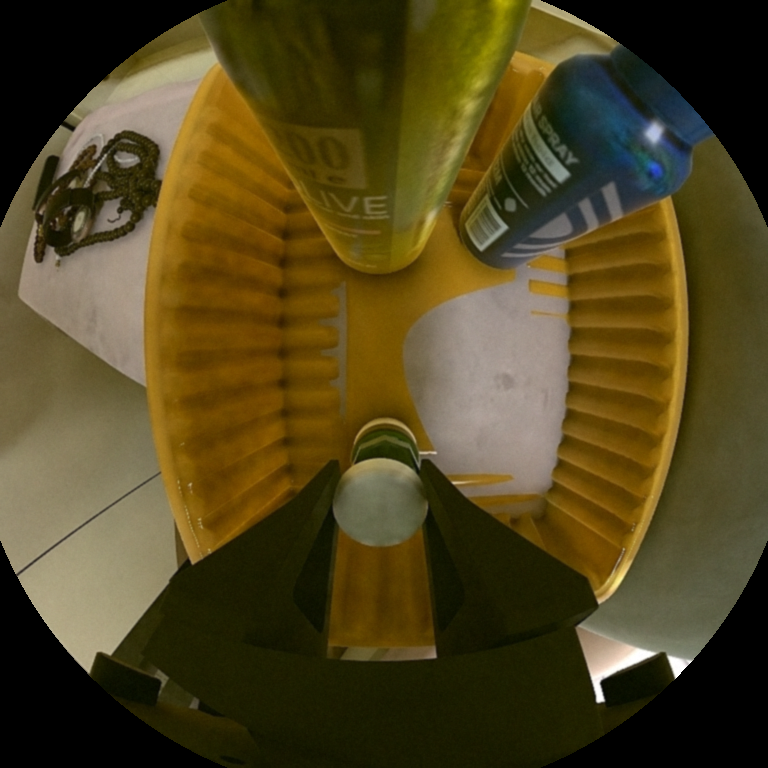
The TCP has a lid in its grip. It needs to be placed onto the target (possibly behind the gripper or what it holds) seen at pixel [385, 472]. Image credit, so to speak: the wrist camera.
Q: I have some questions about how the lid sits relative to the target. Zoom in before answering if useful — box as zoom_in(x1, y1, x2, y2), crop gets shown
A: zoom_in(310, 420, 450, 560)
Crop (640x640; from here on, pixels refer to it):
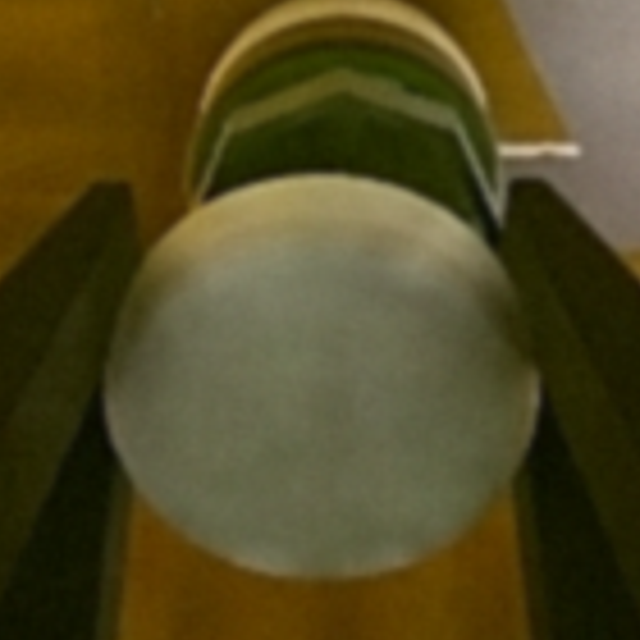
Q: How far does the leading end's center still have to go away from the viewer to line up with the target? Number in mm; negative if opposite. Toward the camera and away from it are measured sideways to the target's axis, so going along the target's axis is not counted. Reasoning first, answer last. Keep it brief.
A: Leading end at (321, 359), target at (344, 239)
Gap along the axis ≈ 11.4 mm
Pushed straight on, it lands at (323, 294)
Its miss has a component of 54.9 px away from the viewer
Scale that way ≈ 10.17 px/mm
Offset = 54.9 / 10.17 = 5.4 mm
So: -5.4
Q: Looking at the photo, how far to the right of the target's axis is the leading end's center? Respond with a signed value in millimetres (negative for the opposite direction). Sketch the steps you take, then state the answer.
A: Leading end at (321, 359), target at (344, 239)
Gap along the axis ≈ 11.4 mm
Pushed straight on, it lands at (323, 294)
Its miss has a component of 21.2 px to the left
Scale that way ≈ 11.58 px/mm
Offset = 21.2 / 11.58 = 1.8 mm
So: -1.8
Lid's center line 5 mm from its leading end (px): (321, 392)
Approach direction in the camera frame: [0.00, -0.13, 0.99]
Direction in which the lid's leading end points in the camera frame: [0.00, -0.13, 0.99]
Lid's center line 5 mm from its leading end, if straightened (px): (321, 392)
